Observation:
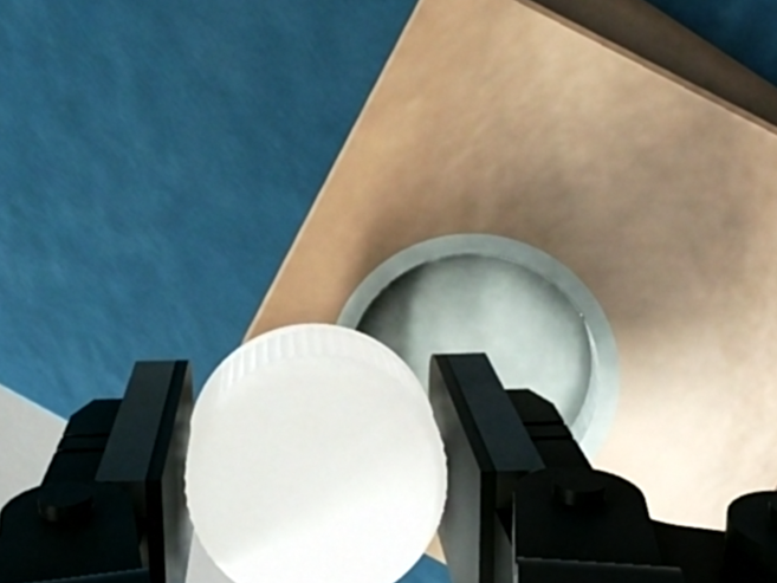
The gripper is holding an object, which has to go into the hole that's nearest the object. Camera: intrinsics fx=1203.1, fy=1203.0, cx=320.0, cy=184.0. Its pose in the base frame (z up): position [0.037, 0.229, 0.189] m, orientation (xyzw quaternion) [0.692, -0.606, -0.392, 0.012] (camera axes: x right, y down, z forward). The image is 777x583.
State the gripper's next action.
Tilt the object's tail end 8° left, pivoting on its leading end. Shift the object 20.7 mm right and 4.6 mm closer to the camera. Then slide it straight in.

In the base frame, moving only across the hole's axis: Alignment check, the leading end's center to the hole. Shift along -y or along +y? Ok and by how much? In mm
18.2 mm -y

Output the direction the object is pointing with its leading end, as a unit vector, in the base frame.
[-0.47, 0.52, -0.71]

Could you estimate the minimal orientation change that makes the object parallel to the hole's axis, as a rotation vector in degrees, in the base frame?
[-7, -2, 3]
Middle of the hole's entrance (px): (471, 377)
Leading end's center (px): (312, 445)
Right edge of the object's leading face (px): (435, 454)
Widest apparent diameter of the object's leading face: 248 px
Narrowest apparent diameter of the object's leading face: 239 px
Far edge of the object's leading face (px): (301, 564)
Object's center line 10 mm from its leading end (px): (315, 471)
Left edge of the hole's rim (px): (346, 363)
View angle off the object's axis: 18°
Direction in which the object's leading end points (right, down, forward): [-0.05, -0.10, 0.99]
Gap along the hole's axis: 24.9 mm
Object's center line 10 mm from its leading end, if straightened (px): (304, 471)
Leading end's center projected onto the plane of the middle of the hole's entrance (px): (329, 391)
